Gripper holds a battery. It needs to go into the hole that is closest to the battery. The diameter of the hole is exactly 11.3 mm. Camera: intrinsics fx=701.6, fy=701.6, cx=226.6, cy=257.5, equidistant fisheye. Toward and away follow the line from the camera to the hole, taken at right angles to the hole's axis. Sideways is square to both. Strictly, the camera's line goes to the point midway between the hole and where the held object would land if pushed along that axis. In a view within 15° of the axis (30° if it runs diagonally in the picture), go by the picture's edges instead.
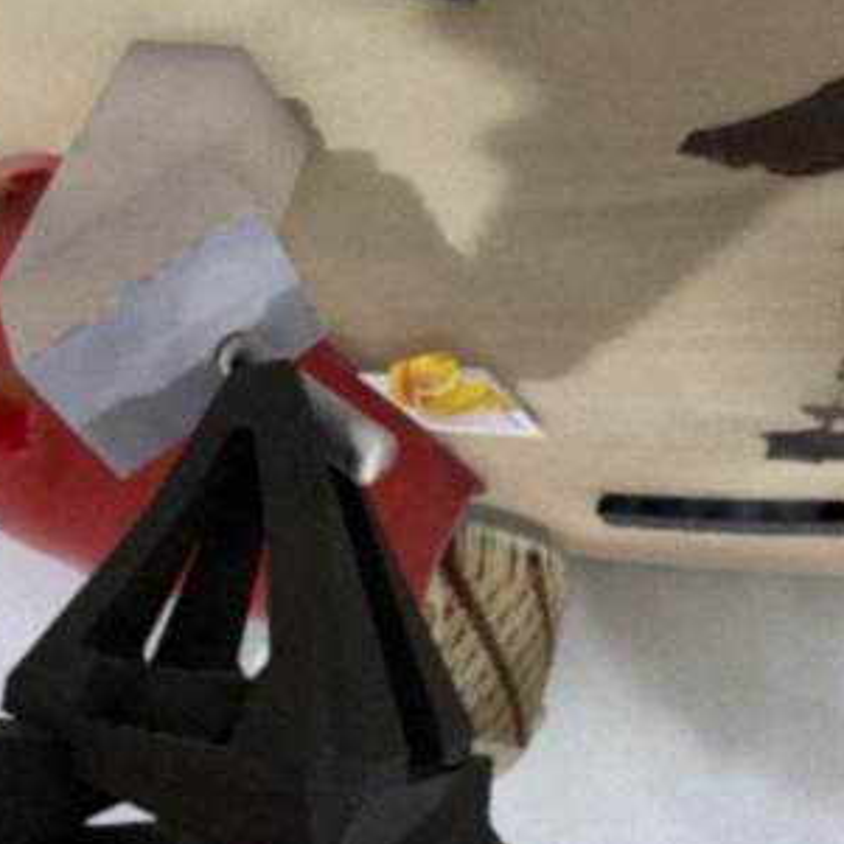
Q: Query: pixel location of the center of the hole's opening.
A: (235, 353)
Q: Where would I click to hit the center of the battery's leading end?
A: (236, 352)
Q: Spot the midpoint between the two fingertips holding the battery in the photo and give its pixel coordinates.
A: (278, 376)
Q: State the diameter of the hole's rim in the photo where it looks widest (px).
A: 53
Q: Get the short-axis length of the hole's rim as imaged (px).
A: 39
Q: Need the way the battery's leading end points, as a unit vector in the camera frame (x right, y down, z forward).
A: [-0.55, -0.34, 0.76]
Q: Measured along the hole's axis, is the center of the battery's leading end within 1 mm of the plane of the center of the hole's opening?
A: yes
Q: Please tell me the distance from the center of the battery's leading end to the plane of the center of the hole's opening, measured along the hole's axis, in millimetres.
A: 0.4
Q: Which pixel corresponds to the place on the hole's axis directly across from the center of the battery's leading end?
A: (236, 354)
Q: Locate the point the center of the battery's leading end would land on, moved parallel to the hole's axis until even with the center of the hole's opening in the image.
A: (235, 352)
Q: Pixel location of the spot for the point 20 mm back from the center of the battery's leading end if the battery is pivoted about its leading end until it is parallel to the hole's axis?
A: (279, 406)
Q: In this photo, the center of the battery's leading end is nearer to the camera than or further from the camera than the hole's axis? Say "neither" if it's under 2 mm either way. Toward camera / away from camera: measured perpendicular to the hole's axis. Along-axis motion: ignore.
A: neither
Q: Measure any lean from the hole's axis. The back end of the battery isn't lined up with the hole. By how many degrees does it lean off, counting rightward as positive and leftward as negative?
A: +10°
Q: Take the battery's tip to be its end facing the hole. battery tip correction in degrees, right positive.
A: 10
